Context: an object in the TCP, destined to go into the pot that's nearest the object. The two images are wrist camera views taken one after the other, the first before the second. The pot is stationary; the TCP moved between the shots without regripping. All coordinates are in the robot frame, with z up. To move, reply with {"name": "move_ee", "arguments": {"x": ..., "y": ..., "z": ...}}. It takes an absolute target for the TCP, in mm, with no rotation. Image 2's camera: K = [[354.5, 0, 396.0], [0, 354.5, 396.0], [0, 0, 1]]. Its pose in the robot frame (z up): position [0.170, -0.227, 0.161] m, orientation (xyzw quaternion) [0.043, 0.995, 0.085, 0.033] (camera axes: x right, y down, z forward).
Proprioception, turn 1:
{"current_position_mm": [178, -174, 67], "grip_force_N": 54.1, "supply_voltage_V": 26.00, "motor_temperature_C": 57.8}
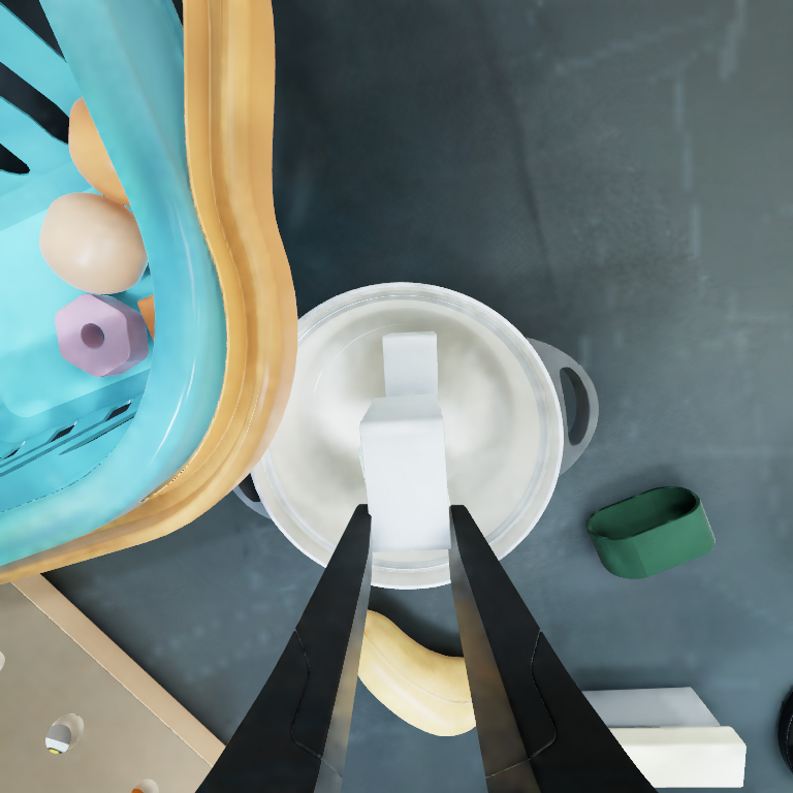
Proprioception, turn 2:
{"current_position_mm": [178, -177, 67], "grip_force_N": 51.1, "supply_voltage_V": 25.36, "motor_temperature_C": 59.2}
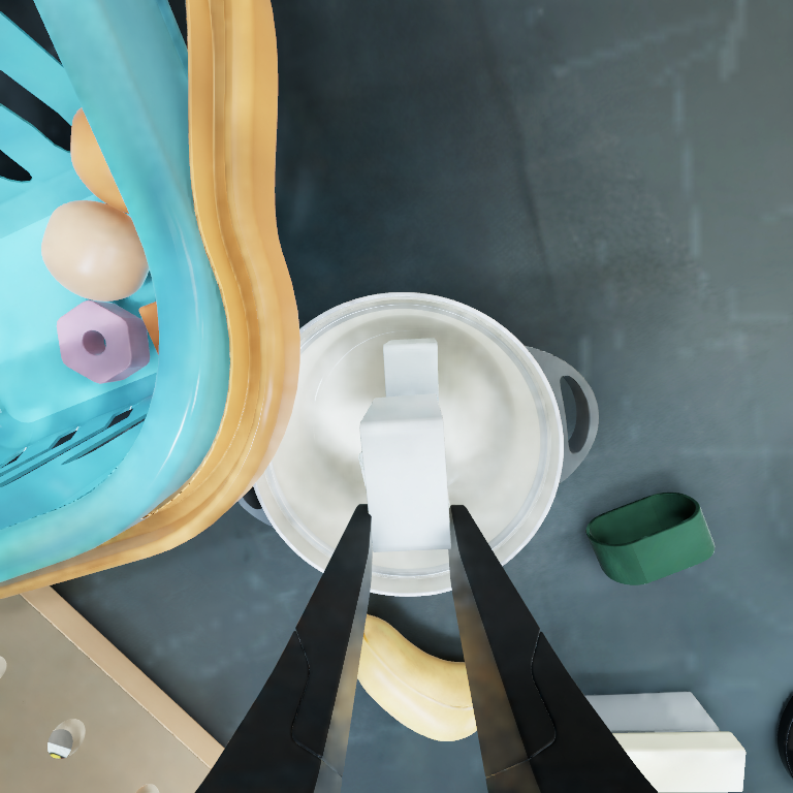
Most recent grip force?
51.1 N

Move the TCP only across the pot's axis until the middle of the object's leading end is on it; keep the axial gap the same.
{"name": "move_ee", "arguments": {"x": 181, "y": -173, "z": 67}}

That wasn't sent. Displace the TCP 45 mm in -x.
{"name": "move_ee", "arguments": {"x": 133, "y": -177, "z": 67}}
